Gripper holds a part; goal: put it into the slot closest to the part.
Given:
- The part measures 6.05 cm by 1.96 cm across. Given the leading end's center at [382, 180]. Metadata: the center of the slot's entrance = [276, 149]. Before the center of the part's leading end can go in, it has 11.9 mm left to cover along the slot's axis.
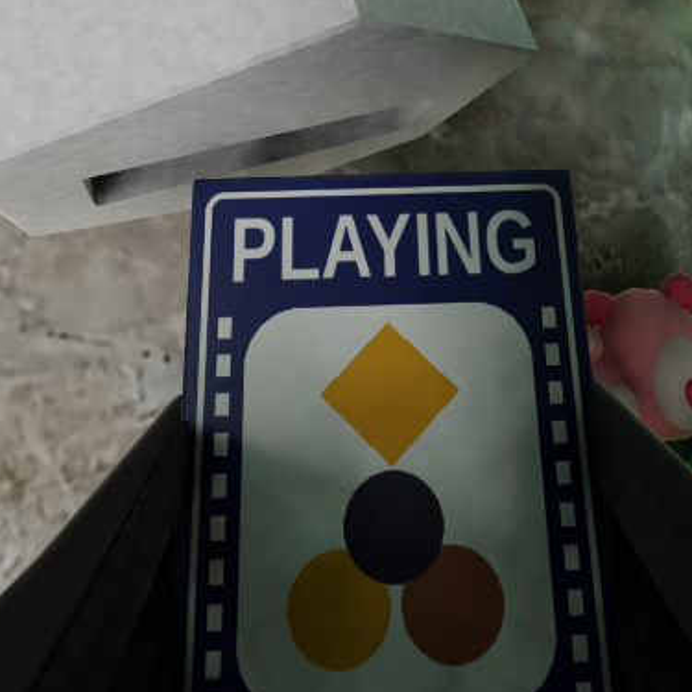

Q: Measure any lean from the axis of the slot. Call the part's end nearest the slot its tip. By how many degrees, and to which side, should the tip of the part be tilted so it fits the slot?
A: 16.8° to the left
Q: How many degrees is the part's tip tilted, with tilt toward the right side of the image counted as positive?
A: 16.8°
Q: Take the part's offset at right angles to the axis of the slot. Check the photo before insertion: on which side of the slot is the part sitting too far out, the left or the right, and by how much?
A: The right, 16.2 mm
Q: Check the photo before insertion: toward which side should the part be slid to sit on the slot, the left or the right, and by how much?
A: The left, 16.2 mm
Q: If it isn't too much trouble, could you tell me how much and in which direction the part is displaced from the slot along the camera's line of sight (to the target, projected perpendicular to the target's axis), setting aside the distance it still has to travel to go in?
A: 3.8 mm toward the camera
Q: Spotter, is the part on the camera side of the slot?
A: Yes
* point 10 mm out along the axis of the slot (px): [292, 201]
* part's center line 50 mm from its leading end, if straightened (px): [483, 483]
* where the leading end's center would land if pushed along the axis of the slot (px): [361, 117]
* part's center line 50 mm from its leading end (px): [391, 504]
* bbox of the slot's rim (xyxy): [81, 95, 445, 206]
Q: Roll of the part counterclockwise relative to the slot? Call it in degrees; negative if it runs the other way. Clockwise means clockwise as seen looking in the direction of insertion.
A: 20.3
